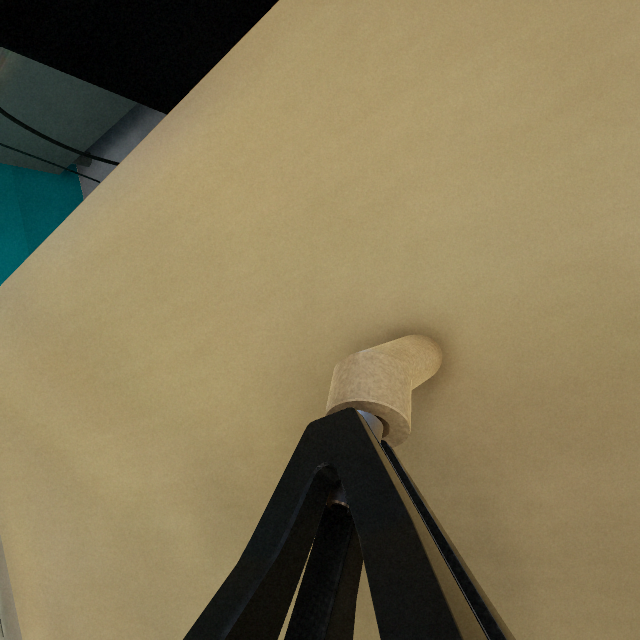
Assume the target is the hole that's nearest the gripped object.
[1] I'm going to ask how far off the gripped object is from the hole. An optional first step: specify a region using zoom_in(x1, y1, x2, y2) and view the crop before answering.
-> zoom_in(270, 320, 480, 530)
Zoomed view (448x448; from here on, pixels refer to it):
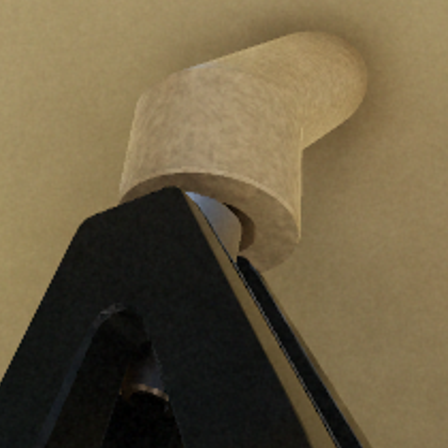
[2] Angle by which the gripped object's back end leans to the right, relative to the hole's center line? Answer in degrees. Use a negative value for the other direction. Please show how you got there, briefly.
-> Leading end at (194, 215)
20 mm back along its center line: (155, 371)
If it were straight, that would be at (175, 372)
The difference has a component of 19.9 px to the left
At about 9.35 px/mm, that's 19.9 / 9.35 = 2.1 mm
Its back end leans asin(2.1 / 20) = 6° that way, so its leading end points to the right
Answer: -6
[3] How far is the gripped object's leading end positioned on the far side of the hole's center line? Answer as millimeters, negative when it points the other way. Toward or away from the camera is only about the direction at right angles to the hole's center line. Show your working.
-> Leading end at (194, 215), hole at (205, 228)
Gap along the axis ≈ 2.7 mm
Pushed straight in, it lands at (197, 197)
Its miss has a component of 29.9 px nearer to the camera
Scale that way ≈ 4.45 px/mm
Offset = 29.9 / 4.45 = 6.7 mm
Answer: -6.7
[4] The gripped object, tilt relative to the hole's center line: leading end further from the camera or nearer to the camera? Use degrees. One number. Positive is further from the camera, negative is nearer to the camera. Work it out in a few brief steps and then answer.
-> If it were straight, the gripped object would be seen about 56° from end-on
It's seen about 59° from end-on
Its back end leans 59 - 56 = 3° further from the camera, so its leading end points nearer to the camera
Answer: -3
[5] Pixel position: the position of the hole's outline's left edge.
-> (155, 220)
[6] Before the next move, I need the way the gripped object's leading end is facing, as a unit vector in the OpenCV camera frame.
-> [0.28, -0.68, 0.68]
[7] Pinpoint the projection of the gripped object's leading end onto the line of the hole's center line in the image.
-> (203, 246)
